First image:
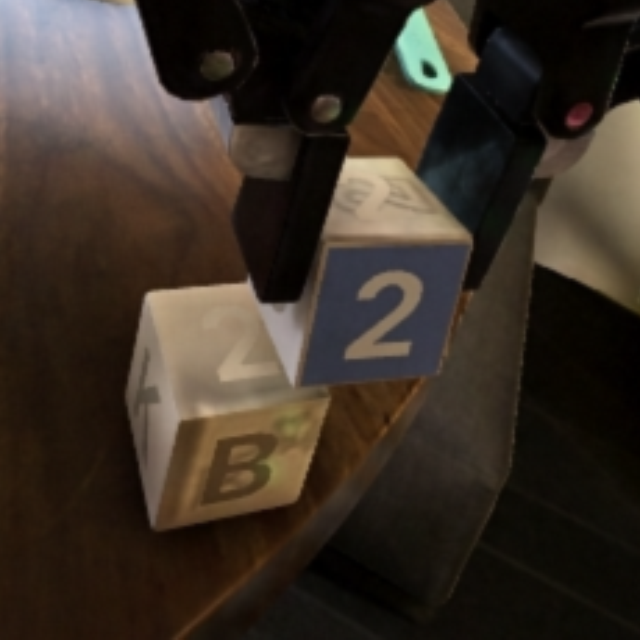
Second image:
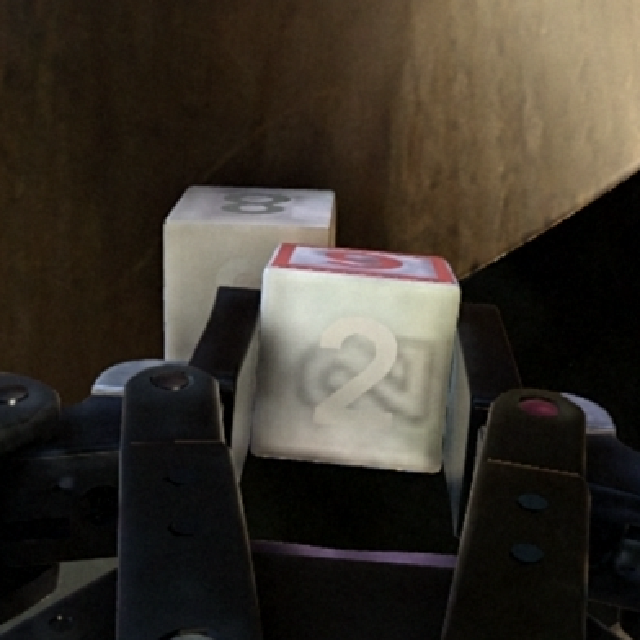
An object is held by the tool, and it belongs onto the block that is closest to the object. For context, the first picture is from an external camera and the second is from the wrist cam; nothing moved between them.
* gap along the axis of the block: 4 mm
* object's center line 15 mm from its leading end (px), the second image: (354, 351)
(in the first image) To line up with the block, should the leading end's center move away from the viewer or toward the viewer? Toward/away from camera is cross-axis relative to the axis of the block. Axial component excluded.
toward
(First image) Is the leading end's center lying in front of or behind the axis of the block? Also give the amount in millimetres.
8 mm behind
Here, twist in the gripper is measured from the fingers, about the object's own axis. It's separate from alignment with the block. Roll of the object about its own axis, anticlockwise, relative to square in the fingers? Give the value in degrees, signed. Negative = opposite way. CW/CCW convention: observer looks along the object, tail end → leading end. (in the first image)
-1
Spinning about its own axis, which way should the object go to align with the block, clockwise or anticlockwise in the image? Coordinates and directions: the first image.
It should go anticlockwise.
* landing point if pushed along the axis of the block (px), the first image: (332, 343)
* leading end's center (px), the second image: (354, 333)
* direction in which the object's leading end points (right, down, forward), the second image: [0.04, -0.15, 0.99]
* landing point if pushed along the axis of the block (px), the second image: (355, 326)
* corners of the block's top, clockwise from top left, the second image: (162, 220), (331, 225), (327, 384), (164, 378)
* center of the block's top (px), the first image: (234, 340)
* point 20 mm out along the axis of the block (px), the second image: (232, 341)
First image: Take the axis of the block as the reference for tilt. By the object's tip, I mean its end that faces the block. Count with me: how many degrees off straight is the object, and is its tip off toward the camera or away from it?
7 degrees, toward the camera.
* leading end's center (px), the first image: (337, 327)
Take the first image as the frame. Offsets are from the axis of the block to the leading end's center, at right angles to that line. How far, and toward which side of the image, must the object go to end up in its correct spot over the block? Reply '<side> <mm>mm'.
left 18mm
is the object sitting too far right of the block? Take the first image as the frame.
yes
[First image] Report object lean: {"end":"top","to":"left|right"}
{"end":"top","to":"left"}
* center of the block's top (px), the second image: (245, 303)
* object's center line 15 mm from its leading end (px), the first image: (351, 260)
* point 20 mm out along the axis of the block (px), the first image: (255, 258)
